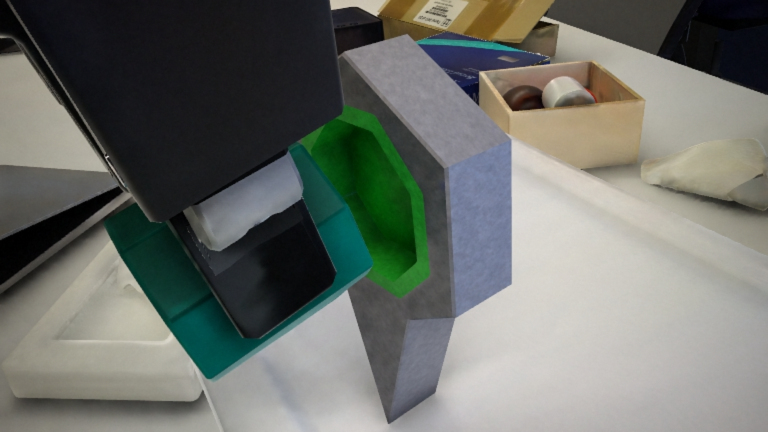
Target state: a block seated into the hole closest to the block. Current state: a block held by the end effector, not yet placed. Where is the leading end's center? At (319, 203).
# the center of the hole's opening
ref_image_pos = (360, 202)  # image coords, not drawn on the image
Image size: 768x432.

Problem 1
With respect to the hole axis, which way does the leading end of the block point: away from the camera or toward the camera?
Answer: Toward

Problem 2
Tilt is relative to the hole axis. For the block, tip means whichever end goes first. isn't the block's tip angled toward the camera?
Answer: yes

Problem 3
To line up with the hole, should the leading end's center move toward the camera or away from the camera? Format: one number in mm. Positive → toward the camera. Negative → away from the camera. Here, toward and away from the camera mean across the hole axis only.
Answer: -3.6

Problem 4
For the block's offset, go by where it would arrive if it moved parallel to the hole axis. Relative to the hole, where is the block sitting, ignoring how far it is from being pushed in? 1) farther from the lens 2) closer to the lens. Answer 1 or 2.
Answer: 2

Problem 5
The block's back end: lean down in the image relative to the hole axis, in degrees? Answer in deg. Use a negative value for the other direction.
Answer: 10

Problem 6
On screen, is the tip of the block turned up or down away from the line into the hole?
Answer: up

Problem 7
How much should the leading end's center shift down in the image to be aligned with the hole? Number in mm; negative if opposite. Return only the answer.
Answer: 3.5

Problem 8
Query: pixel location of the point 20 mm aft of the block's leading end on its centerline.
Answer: (243, 252)

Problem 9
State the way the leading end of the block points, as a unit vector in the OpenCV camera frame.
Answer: [0.78, -0.54, 0.32]

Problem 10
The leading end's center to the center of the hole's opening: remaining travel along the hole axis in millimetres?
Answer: 11.8 mm

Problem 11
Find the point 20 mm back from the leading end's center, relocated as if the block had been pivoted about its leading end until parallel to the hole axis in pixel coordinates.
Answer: (239, 236)

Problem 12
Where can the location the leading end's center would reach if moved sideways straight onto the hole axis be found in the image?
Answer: (319, 220)
